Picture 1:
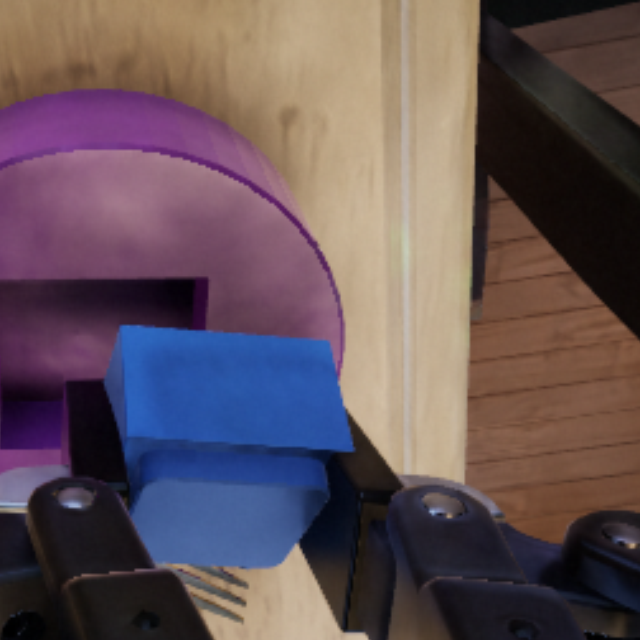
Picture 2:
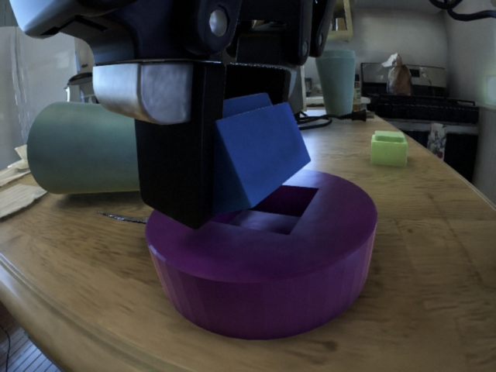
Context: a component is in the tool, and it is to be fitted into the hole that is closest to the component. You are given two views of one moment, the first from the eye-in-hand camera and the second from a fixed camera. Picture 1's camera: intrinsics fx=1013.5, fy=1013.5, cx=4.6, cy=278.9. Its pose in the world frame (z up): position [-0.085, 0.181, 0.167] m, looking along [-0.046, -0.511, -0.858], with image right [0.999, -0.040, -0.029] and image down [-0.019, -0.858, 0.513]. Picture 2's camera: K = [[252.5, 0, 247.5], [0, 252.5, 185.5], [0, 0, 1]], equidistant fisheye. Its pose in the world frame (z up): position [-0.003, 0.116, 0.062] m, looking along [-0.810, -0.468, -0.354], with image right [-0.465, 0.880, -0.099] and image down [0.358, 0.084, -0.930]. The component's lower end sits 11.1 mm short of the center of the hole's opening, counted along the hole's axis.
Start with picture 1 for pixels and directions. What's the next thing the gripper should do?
Tilt the component's rear end 3° right and 19° toward the camera, pivoting on its leading end. Roll it 8° counterclockwise, as seen from its rear end. Shift the component 16 mm left. Then guide it straight in.

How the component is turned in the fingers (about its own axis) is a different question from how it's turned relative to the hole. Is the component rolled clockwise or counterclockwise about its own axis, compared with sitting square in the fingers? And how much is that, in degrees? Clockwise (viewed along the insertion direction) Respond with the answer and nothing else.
clockwise, 5°

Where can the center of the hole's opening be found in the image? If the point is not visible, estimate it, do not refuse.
(98, 368)

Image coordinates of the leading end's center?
(200, 390)

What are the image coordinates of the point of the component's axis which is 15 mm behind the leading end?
(210, 473)

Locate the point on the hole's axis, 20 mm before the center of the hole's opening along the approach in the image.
(104, 443)

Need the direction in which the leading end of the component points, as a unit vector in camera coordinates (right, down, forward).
[0.02, -0.77, 0.64]

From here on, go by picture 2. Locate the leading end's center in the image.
(242, 190)

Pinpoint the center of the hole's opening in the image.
(259, 201)

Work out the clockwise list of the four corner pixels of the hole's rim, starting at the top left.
(189, 216), (240, 181), (319, 188), (289, 235)

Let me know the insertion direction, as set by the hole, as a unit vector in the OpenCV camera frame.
[0.10, 0.93, 0.35]

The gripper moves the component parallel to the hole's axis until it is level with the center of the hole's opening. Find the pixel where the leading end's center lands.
(246, 224)

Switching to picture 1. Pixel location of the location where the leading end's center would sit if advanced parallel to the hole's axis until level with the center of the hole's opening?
(191, 351)
